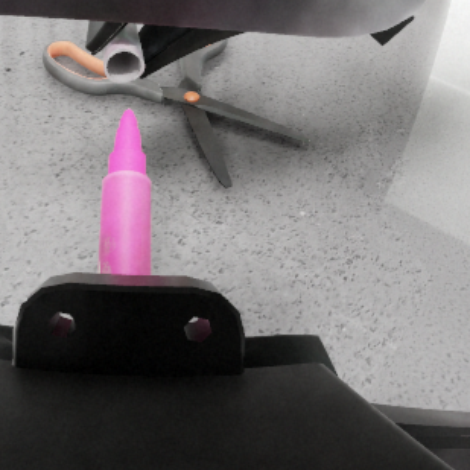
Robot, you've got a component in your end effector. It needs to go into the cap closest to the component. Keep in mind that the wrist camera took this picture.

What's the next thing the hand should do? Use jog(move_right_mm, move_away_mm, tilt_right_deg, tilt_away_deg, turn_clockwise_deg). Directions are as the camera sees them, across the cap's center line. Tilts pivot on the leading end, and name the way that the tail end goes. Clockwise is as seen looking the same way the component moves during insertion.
jog(0.6, -2.9, 9, -22, 0)

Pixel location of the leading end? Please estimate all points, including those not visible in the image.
(128, 109)

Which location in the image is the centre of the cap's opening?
(123, 66)

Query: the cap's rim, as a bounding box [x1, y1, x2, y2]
[106, 51, 140, 80]

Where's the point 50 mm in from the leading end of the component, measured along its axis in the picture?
(124, 259)

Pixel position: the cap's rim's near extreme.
(121, 51)

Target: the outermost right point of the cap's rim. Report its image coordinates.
(141, 63)

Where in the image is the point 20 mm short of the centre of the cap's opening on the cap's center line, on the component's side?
(128, 98)

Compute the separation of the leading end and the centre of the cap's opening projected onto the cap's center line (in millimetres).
22.3 mm

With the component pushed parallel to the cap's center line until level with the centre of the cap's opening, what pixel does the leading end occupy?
(123, 73)

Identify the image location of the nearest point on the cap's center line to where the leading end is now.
(129, 102)

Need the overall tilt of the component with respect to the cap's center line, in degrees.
24°

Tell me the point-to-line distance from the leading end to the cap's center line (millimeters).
2.9 mm
